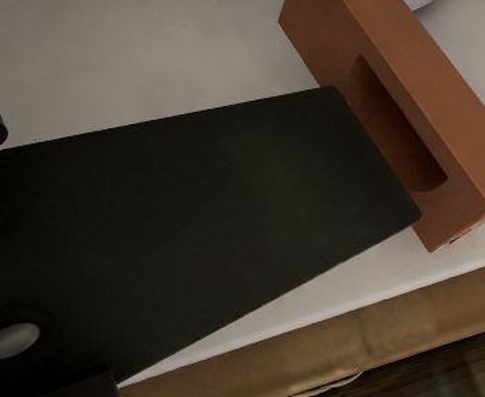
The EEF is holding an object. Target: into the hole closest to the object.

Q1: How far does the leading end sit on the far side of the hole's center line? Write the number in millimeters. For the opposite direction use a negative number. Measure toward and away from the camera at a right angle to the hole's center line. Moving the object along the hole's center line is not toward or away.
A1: -2.2

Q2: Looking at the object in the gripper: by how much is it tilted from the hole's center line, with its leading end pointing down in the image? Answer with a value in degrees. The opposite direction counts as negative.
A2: -1

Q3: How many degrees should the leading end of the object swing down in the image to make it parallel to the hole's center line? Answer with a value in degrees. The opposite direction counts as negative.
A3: 1

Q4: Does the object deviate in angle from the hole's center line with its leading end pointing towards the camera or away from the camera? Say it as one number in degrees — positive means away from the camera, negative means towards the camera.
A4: -1

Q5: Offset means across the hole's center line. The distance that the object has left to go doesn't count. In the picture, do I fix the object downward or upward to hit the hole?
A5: Fix it upward in the picture.

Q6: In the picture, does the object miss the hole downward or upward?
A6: It misses downward in the picture.
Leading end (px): [365, 162]
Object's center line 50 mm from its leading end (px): [148, 242]
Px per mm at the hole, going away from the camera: 2.7
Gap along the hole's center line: 11.9 mm
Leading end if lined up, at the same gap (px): [352, 141]
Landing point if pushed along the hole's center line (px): [399, 151]
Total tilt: 1°
